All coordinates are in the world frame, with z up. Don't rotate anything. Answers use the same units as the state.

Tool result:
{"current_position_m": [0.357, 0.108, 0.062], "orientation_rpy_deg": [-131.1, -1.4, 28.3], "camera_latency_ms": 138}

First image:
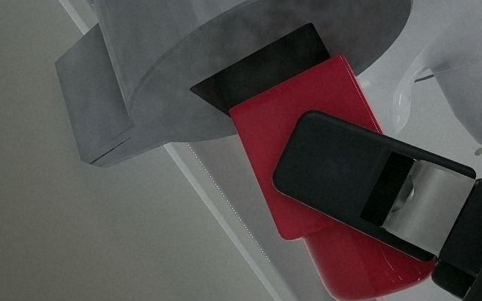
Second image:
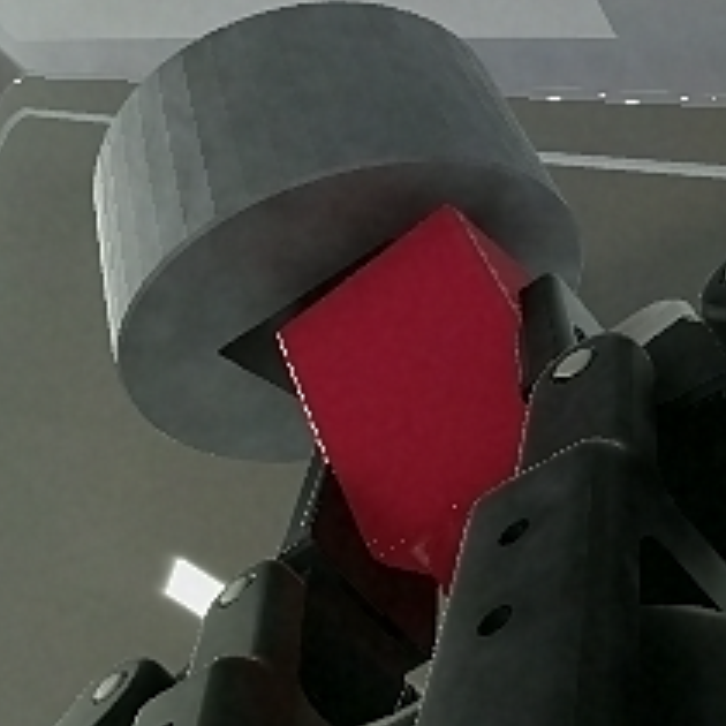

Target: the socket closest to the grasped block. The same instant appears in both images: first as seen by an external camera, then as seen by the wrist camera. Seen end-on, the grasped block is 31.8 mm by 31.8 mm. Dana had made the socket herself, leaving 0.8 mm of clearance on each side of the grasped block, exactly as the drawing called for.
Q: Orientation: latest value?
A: [-131.1, -1.4, 28.3]

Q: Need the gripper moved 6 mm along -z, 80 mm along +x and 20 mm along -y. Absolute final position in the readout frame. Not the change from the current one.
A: [0.437, 0.088, 0.056]
